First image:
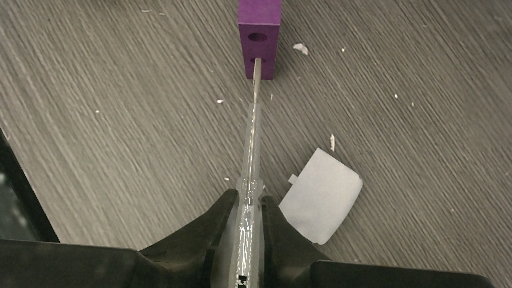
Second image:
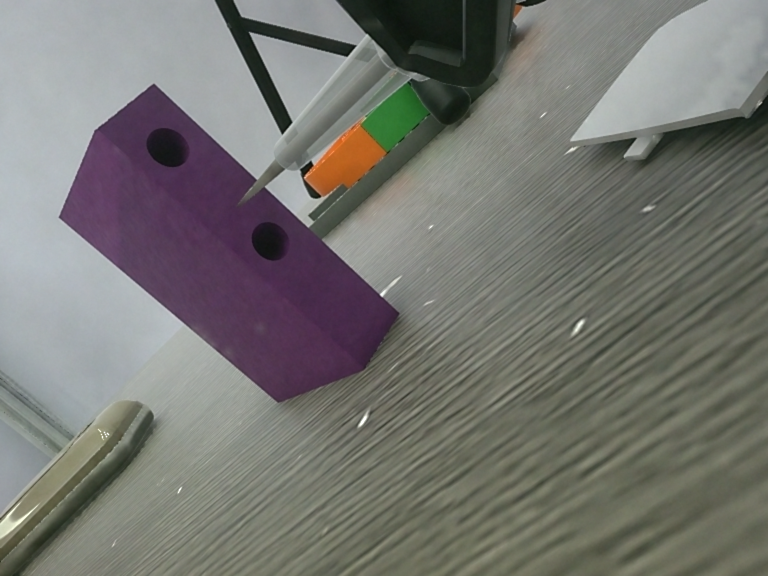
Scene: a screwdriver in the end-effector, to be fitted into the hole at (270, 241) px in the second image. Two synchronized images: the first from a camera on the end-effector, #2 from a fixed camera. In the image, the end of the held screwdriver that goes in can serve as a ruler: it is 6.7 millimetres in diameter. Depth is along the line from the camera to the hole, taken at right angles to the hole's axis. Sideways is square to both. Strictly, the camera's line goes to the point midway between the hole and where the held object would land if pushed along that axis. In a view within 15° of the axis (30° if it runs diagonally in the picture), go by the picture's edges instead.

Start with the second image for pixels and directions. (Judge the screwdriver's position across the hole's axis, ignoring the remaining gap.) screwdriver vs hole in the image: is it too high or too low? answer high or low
high
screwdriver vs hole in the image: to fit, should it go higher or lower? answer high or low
low
